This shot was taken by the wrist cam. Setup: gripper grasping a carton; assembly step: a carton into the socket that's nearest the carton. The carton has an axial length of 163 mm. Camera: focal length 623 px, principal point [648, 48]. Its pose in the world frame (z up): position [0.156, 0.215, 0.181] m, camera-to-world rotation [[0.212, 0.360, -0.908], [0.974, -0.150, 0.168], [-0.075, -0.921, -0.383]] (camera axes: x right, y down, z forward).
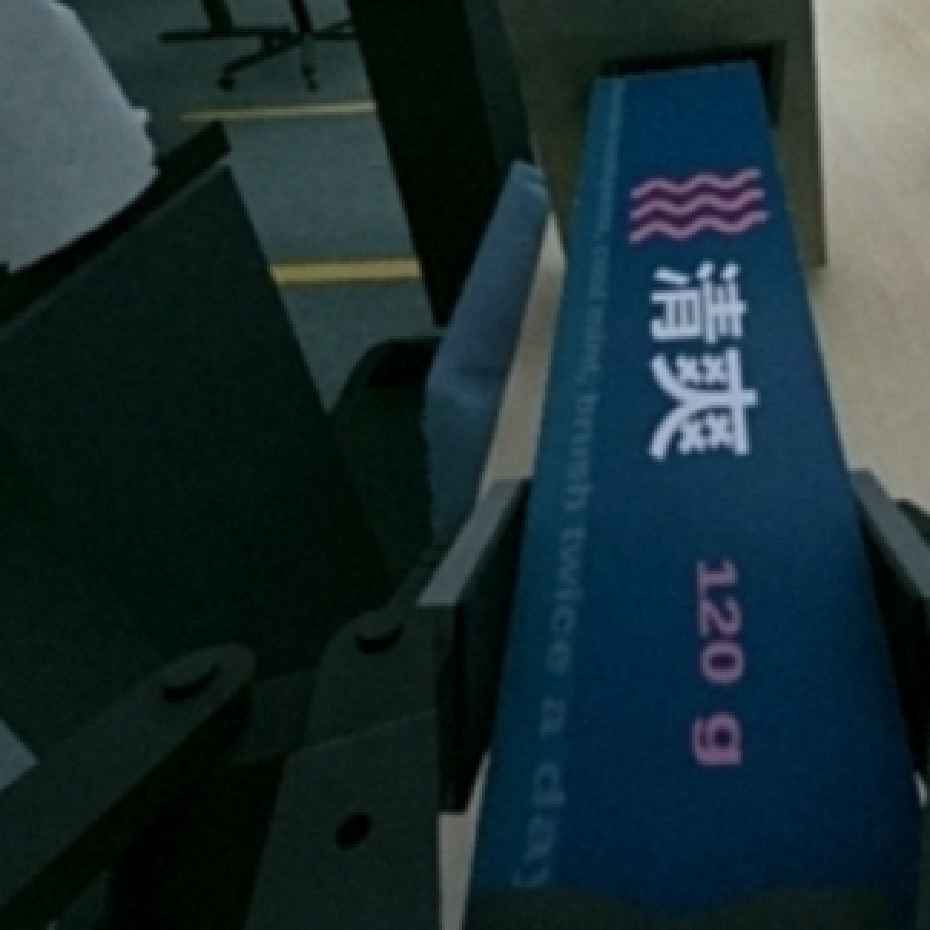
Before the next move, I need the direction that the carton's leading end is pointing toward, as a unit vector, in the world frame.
[-0.96, 0.25, 0.16]
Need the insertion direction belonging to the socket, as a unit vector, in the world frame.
[-0.97, 0.25, 0.00]
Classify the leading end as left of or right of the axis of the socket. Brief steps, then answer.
Leading end at [672, 105], socket at [691, 95]
Gap along the axis ≈ 5.5 mm
Pushed straight in, it lands at [672, 97]
Its miss has a component of 18.8 px left
Scale that way ≈ 2.95 px/mm
Offset = 18.8 / 2.95 = 6.4 mm
Answer: Left
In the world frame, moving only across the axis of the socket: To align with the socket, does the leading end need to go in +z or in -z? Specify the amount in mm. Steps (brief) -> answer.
Move right ≈ 6.4 mm, along [0.25, 0.97, -0.03]
Move away from the camera ≈ -0.7 mm, along [-0.01, -0.03, -1.00]
z: 6.4 × -0.03 + -0.7 × -1.0 = 0.5 mm
Answer: +z, 0.5 mm
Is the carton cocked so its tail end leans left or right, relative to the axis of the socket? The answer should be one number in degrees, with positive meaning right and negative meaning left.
0
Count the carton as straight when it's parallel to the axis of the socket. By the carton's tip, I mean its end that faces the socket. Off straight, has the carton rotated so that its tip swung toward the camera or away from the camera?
Toward the camera
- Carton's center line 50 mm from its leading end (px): [674, 219]
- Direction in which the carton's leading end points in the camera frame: [0.03, -0.53, 0.85]
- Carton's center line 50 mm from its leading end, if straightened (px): [672, 196]
